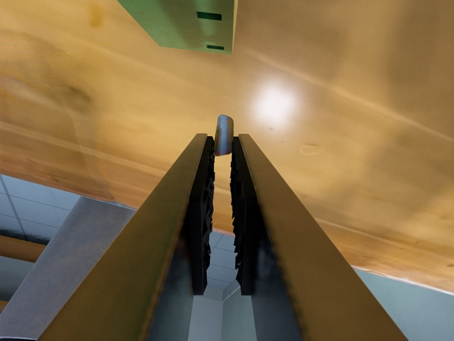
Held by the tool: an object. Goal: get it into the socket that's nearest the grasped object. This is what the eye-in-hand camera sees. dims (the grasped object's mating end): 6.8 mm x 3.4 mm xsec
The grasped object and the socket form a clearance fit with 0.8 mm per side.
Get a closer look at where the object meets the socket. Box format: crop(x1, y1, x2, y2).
crop(120, 0, 330, 210)
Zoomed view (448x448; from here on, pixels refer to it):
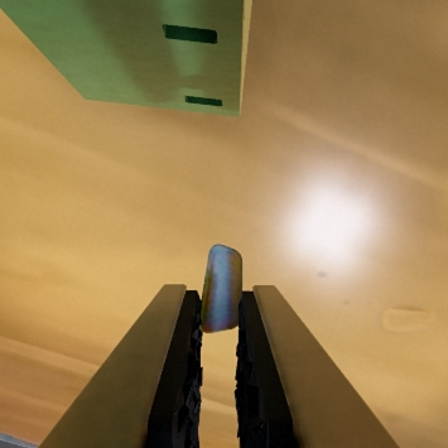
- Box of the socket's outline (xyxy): [161, 23, 217, 44]
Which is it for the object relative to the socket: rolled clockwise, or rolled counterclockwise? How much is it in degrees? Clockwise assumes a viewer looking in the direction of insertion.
8° clockwise
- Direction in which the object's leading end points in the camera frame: [0.11, -0.99, -0.08]
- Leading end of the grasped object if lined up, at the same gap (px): [173, 239]
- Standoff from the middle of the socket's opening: 31 mm
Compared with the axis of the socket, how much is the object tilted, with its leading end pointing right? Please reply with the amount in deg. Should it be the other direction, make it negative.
0
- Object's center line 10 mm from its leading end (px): [219, 303]
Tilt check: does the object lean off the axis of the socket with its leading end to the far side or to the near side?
Far side
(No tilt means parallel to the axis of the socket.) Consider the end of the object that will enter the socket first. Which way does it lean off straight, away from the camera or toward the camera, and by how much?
Away from the camera, 7°
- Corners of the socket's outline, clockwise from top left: [161, 23], [216, 30], [217, 44], [165, 38]
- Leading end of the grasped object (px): [225, 245]
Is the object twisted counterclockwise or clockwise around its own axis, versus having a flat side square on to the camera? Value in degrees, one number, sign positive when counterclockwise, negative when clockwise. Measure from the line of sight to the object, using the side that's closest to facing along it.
-7
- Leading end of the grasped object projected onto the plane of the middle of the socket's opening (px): [247, 42]
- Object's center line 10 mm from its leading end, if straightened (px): [219, 303]
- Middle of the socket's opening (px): [190, 34]
